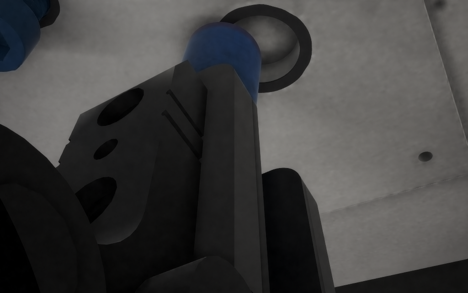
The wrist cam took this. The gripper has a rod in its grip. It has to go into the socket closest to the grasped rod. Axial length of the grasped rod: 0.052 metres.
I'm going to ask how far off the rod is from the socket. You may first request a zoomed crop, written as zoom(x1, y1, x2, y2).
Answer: zoom(100, 0, 360, 260)
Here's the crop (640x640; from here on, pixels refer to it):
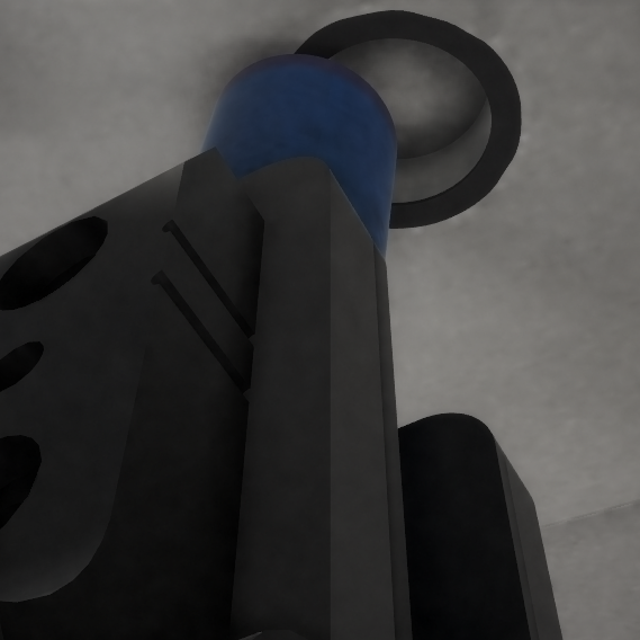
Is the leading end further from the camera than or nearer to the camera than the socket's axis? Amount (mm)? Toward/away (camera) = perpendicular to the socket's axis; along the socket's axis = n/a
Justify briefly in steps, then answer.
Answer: Leading end at (305,138), socket at (392,125)
Gap along the axis ≈ 4.8 mm
Pushed straight in, it lands at (310,109)
Its miss has a component of 4.1 px nearer to the camera
Scale that way ≈ 10.05 px/mm
Offset = 4.1 / 10.05 = 0.4 mm
Answer: 0.4 mm nearer
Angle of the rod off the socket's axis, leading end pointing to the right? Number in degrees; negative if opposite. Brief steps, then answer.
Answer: Leading end at (305,138)
10 mm back along its center line: (289,205)
If it were straight, that would be at (292,204)
The difference has a component of 2.6 px to the left
At about 12.74 px/mm, that's 2.6 / 12.74 = 0.2 mm
Its rear end leans asin(0.2 / 10) = 1° that way, so its leading end points to the right
Answer: 1
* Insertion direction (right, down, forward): [0.08, -0.66, 0.75]
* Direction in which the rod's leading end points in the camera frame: [0.10, -0.66, 0.74]
